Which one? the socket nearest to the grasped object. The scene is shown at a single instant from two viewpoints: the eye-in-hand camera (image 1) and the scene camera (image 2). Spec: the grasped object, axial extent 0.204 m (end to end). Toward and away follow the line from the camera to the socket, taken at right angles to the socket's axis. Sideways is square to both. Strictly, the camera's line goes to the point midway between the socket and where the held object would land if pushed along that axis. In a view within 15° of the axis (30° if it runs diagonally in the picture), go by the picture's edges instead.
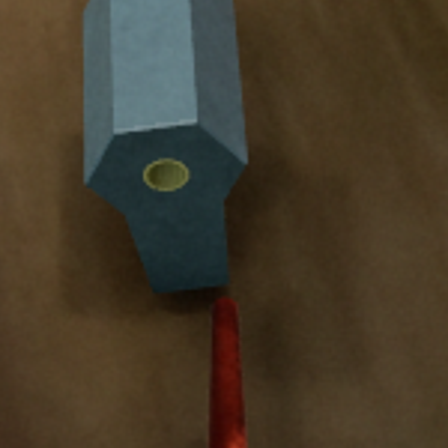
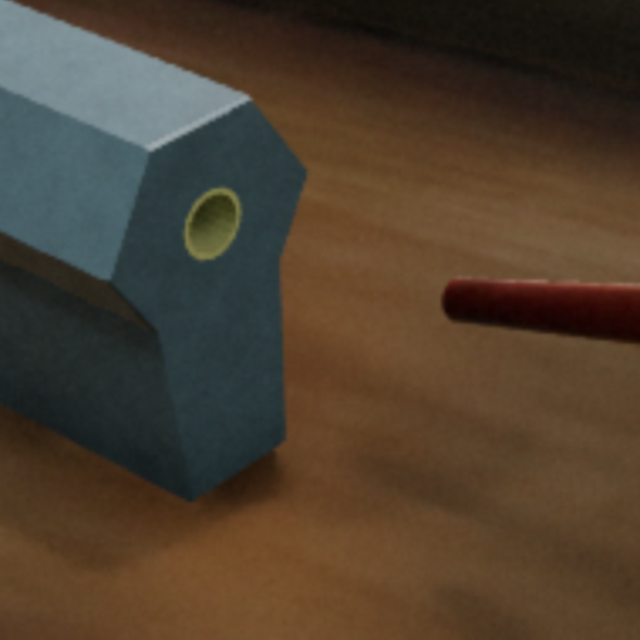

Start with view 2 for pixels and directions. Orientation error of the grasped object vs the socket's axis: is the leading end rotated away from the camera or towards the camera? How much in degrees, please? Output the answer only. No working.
12.8 deg away

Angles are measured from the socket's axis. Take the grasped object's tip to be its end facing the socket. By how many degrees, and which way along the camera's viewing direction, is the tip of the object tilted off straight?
12.8° away from the camera

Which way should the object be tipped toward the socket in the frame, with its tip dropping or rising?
rising

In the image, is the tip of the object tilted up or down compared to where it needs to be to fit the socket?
down

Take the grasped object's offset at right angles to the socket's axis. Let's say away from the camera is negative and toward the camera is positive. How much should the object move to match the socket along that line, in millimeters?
+6.6 mm

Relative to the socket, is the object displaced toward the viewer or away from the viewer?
Away from the viewer
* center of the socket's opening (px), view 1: (166, 175)
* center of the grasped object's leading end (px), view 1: (225, 305)
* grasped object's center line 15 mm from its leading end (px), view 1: (225, 378)
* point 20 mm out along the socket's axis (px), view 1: (172, 295)
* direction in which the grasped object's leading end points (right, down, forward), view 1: [-0.03, -0.46, 0.89]
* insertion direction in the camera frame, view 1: [-0.08, -0.70, 0.71]
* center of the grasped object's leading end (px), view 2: (450, 299)
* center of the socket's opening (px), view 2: (212, 224)
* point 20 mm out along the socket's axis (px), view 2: (390, 302)
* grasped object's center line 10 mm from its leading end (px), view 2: (537, 307)
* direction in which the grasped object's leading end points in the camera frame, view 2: [-0.77, 0.02, 0.63]
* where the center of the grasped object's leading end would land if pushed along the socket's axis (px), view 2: (272, 222)
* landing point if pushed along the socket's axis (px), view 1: (216, 183)

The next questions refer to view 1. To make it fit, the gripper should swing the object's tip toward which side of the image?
Left

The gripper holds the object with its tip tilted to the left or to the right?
The tip is tilted to the right.
